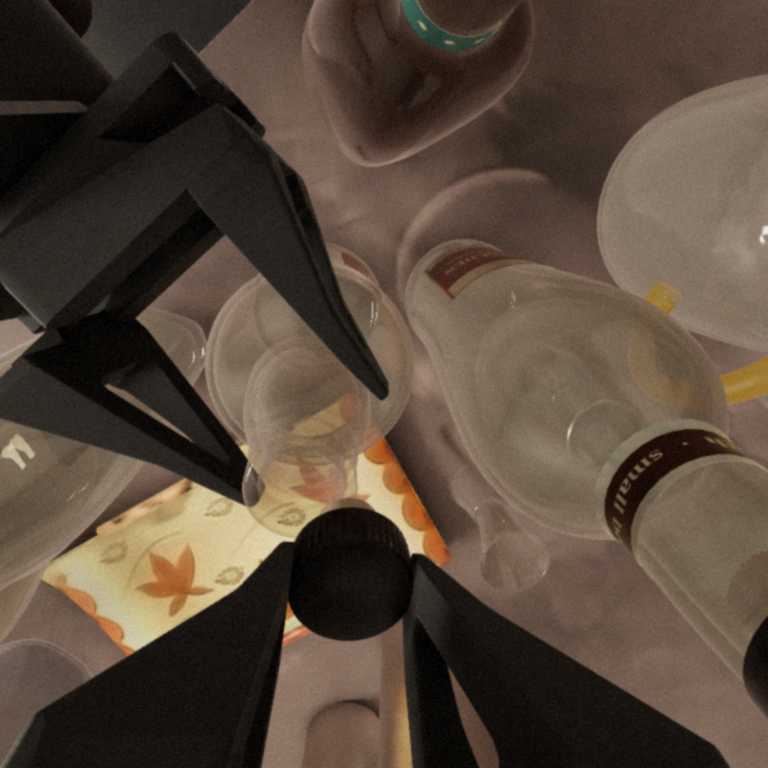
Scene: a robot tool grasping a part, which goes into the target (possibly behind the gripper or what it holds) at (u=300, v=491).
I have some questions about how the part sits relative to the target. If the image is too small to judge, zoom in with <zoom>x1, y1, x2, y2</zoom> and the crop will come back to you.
<zoom>200, 370, 500, 670</zoom>
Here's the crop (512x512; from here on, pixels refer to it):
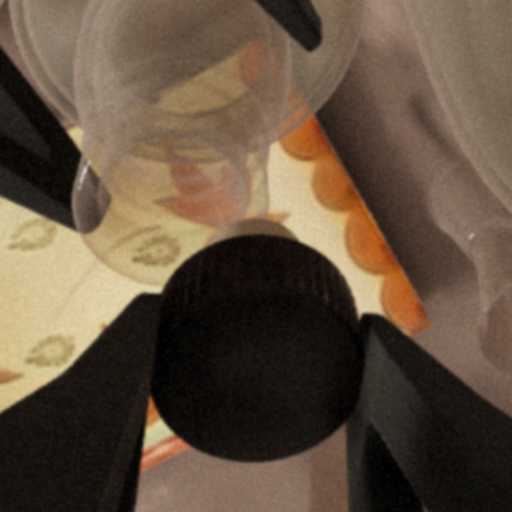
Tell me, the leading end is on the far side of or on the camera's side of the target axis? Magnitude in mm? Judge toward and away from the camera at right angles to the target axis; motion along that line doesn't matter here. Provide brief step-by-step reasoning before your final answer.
Leading end at [254, 258], target at [171, 207]
Gap along the axis ≈ 3.2 mm
Pushed straight in, it lands at [253, 246]
Its miss has a component of 40.1 px away from the camera
Scale that way ≈ 5.59 px/mm
Offset = 40.1 / 5.59 = 7.2 mm
Answer: Far side, 7.2 mm
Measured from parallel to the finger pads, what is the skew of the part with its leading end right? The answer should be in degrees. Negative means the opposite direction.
0
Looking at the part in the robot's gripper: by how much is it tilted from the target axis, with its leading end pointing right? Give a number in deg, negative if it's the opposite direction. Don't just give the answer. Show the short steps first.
Leading end at [254, 258]
20 mm back along its center line: [256, 342]
If it were straight, that would be at [258, 343]
The difference has a component of 2.0 px left
At about 7.45 px/mm, that's 2.0 / 7.45 = 0.3 mm
Its back end leans asin(0.3 / 20) = 1° that way, so its leading end points right
Answer: 1
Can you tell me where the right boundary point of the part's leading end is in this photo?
[304, 258]
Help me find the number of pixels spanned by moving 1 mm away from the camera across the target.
5.7
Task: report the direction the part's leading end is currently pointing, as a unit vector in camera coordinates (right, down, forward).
[-0.08, -0.34, 0.94]
